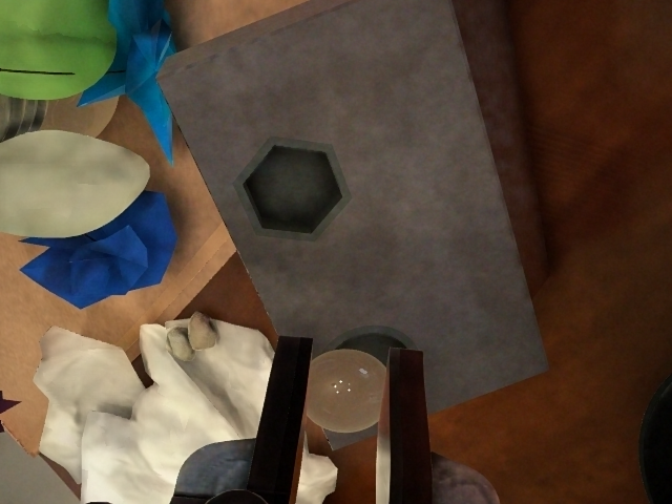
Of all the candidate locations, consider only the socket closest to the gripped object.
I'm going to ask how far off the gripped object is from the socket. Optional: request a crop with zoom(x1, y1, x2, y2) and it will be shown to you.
zoom(160, 210, 440, 490)
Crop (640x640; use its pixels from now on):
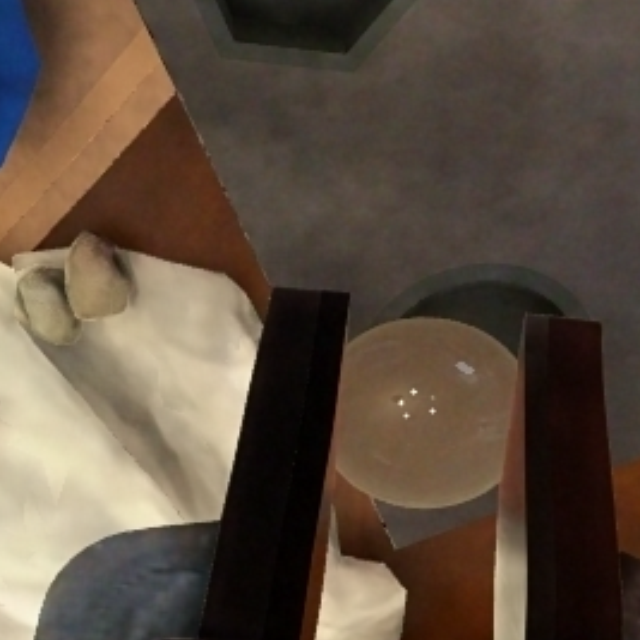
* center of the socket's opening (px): [476, 368]
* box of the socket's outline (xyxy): [374, 281, 577, 450]
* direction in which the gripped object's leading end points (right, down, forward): [0.05, -0.51, 0.86]
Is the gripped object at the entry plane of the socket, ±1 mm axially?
no
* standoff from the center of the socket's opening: 16.5 mm
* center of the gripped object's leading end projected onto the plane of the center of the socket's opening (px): [403, 289]
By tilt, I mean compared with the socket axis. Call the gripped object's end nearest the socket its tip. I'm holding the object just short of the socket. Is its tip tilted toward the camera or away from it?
Toward the camera.
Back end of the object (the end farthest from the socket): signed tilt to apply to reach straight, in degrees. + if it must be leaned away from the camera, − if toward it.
-3°
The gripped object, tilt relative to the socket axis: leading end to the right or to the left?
right
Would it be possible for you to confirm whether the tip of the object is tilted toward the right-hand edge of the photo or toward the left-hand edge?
It is tilted toward the right-hand edge.
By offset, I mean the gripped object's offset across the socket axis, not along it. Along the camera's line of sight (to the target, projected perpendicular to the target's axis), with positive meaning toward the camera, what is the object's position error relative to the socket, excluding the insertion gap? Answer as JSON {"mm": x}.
{"mm": 11.8}
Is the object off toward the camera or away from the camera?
toward the camera
